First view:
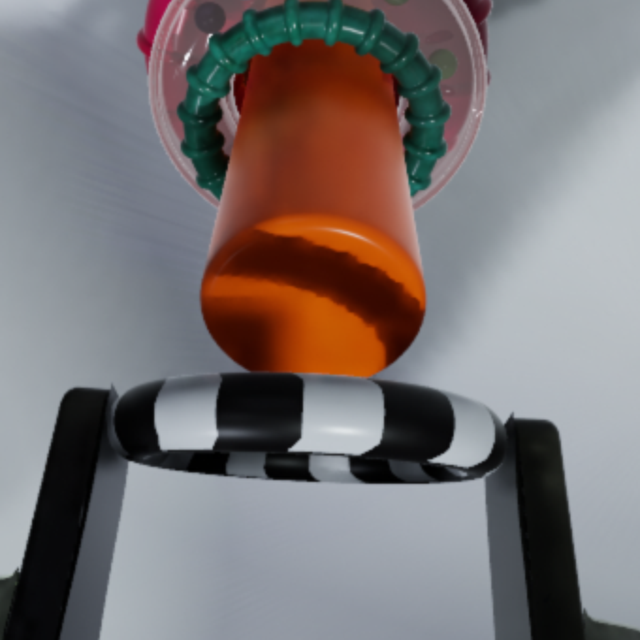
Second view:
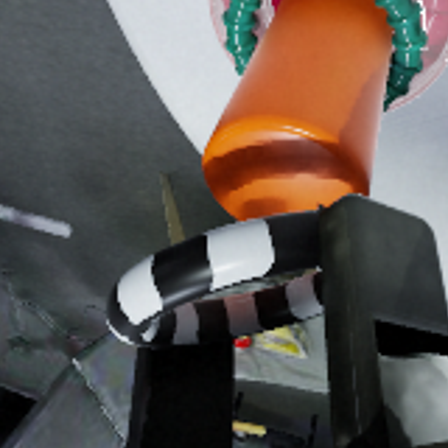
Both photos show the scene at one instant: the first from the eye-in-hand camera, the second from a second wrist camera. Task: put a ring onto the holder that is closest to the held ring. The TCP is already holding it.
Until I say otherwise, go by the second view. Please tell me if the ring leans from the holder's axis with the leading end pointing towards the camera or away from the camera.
Towards

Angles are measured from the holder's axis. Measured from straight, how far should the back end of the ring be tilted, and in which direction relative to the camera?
16°, toward the camera

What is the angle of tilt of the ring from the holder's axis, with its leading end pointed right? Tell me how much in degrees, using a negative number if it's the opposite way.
-30

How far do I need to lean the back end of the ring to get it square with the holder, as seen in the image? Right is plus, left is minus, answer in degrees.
-30°
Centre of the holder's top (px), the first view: (312, 316)
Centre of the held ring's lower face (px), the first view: (309, 402)
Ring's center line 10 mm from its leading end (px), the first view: (306, 468)
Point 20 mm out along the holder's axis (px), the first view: (309, 401)
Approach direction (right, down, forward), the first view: [0.03, -0.59, 0.81]
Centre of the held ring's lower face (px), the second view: (257, 260)
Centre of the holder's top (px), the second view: (281, 189)
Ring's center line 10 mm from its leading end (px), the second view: (267, 307)
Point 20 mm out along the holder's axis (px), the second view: (258, 259)
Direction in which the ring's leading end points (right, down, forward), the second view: [-0.24, -0.87, 0.43]
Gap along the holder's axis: 20.4 mm
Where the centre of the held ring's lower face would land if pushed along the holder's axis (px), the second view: (280, 189)
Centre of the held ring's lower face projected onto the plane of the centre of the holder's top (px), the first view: (312, 315)

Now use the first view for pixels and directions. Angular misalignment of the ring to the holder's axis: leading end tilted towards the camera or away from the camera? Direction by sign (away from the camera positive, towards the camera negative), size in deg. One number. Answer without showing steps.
-33

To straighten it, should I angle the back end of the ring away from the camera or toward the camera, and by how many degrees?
Toward the camera, 33 degrees
